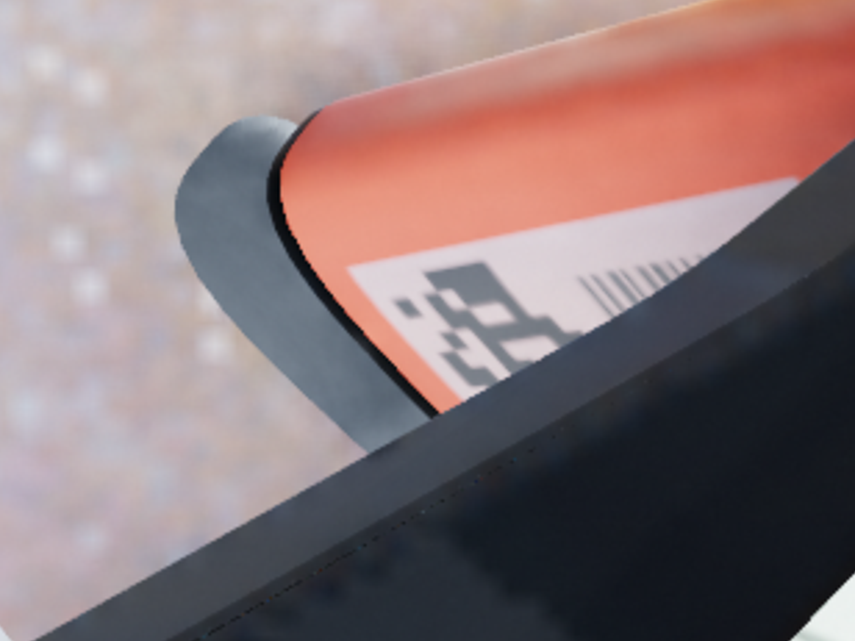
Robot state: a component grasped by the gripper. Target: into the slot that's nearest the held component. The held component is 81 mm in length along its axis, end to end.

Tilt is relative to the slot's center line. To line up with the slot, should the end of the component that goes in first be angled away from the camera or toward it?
away
